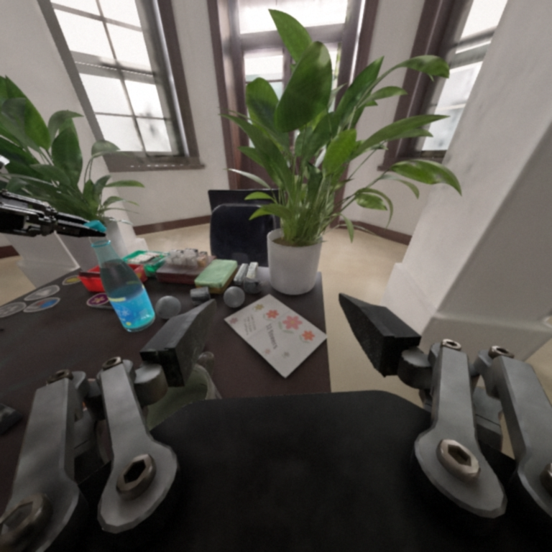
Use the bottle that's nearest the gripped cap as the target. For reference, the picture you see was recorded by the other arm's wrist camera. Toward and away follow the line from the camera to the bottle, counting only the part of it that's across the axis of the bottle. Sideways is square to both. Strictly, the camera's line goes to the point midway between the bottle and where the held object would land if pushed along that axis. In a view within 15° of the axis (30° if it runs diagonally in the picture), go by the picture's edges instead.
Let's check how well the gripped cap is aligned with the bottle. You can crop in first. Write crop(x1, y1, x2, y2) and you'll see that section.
crop(30, 180, 130, 280)
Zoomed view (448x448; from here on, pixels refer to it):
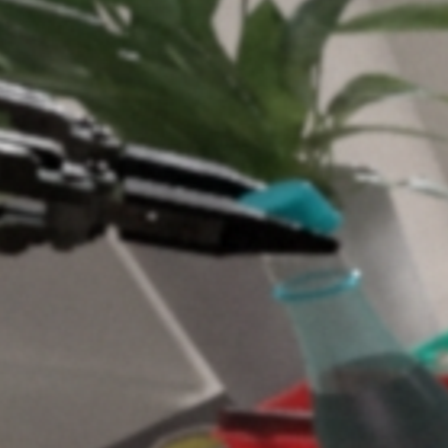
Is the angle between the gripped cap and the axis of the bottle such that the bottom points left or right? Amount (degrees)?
right, 13 degrees
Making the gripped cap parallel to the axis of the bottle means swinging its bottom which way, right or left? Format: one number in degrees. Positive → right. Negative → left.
-13
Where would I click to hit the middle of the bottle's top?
(298, 249)
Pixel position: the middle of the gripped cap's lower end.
(300, 234)
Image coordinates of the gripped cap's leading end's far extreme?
(293, 223)
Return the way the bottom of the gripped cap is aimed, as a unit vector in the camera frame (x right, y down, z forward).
[0.11, 0.70, 0.70]
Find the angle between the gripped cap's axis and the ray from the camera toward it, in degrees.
72 degrees
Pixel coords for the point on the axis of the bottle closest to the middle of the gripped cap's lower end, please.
(291, 235)
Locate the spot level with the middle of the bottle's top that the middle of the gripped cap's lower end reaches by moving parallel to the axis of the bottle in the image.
(307, 248)
